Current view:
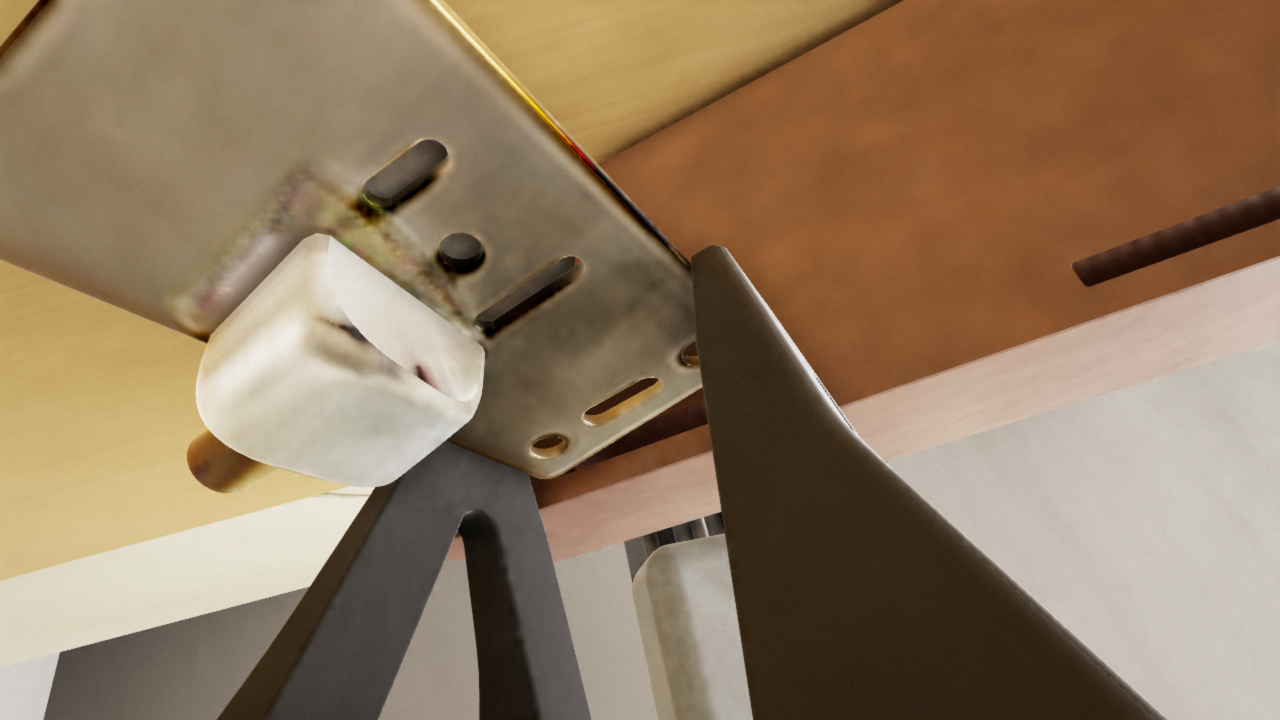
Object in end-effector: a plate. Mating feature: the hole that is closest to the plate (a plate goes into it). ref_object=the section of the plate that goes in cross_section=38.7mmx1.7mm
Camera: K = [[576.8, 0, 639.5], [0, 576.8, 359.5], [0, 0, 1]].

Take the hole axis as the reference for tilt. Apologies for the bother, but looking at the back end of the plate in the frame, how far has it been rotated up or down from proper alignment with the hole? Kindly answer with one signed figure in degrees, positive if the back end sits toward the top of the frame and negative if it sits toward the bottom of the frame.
+6°

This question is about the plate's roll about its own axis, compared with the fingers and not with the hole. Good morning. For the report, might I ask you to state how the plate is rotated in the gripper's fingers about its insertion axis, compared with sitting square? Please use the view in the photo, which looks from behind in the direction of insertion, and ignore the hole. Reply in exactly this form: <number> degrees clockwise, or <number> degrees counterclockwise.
6 degrees counterclockwise

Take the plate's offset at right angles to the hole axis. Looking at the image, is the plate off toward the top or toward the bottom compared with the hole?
It's off toward the bottom of the image.

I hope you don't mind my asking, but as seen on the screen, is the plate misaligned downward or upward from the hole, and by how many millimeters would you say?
Downward, 1.0 mm

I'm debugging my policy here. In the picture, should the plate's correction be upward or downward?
Upward

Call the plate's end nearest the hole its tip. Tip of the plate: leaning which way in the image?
Right

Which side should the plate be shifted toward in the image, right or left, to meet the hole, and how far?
Left, 2.1 mm

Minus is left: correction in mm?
-2.1 mm

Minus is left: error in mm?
2.1 mm

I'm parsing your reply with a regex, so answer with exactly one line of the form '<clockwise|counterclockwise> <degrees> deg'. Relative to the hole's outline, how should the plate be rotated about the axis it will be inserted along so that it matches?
clockwise 8 deg
